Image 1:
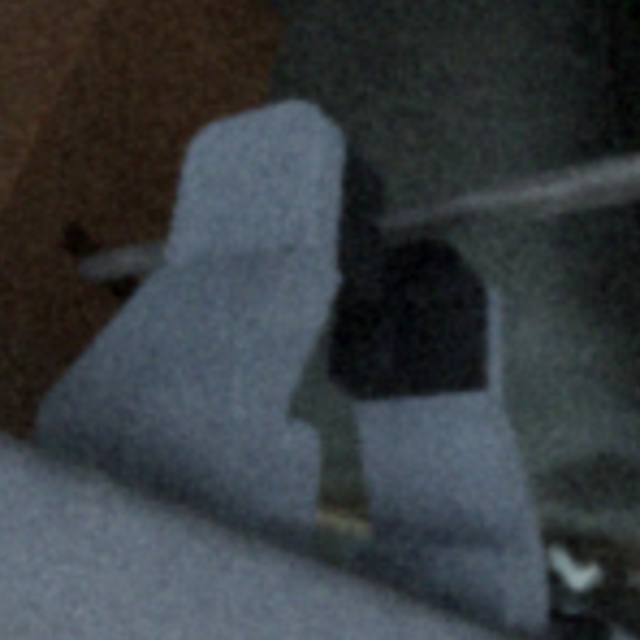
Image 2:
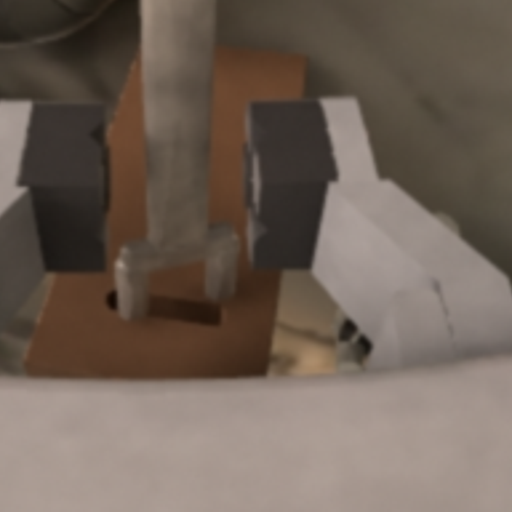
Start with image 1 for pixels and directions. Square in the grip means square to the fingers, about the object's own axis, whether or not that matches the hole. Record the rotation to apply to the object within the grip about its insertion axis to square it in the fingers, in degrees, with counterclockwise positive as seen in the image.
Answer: -15°
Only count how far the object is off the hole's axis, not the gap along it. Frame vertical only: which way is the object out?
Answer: Toward the bottom
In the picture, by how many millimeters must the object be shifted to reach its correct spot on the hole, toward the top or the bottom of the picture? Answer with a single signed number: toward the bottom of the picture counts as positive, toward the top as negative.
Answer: -1.0 mm
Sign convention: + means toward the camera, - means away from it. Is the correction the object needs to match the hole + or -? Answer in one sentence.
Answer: The correction is +.
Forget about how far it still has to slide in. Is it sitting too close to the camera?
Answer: No
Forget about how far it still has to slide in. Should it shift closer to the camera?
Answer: Yes
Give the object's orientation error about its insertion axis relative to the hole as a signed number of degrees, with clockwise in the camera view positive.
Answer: -27°
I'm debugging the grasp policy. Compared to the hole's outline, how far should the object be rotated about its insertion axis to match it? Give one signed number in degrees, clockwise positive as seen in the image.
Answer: 27°
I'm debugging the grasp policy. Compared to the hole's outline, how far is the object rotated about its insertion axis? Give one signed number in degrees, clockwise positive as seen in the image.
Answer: -27°
